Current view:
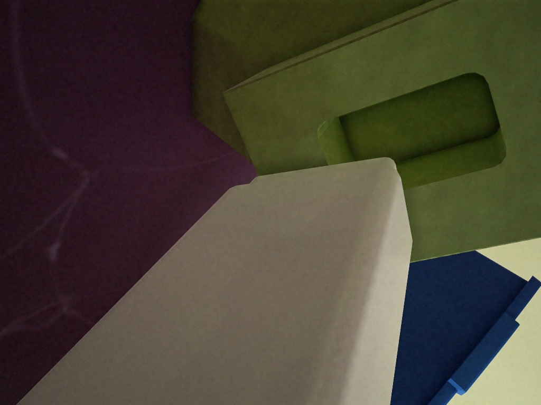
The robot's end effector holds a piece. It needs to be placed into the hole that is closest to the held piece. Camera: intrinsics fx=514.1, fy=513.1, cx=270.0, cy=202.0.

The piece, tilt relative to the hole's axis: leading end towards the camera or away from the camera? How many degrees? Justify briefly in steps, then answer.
If it were straight, the piece would be seen about 27° from end-on
It's seen about 27° from end-on
Its tail end leans 27 - 27 = 0°
Final answer: 0°
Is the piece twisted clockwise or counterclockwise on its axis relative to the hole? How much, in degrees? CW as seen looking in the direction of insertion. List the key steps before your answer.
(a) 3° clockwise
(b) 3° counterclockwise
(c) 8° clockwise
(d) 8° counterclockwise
Across its leading end, its midline runs from (259, 208) to (400, 190)
Matched to the hole, that would run from (262, 217) to (397, 180)
So it's rolled about 8° clockwise
Final answer: c
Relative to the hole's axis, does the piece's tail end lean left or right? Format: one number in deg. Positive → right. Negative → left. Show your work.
Leading end at (326, 199)
50 mm back along its center line: (254, 336)
If it were straight, that would be at (248, 335)
The difference has a component of 5.8 px right
At about 6.85 px/mm, that's 5.8 / 6.85 = 0.8 mm
Its tail end leans asin(0.8 / 50) = 1° that way, so its leading end points left
Final answer: 1
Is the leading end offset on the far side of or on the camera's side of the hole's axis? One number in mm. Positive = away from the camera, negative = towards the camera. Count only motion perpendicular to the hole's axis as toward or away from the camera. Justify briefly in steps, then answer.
Leading end at (326, 199), hole at (406, 143)
Gap along the axis ≈ 12.3 mm
Pushed straight in, it lands at (337, 180)
Its miss has a component of 61.7 px away from the camera
Scale that way ≈ 3.9 px/mm
Offset = 61.7 / 3.9 = 15.8 mm
Final answer: 15.8
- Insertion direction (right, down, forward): [0.32, -0.40, 0.86]
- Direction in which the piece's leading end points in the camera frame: [0.30, -0.40, 0.86]
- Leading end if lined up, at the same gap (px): (401, 160)
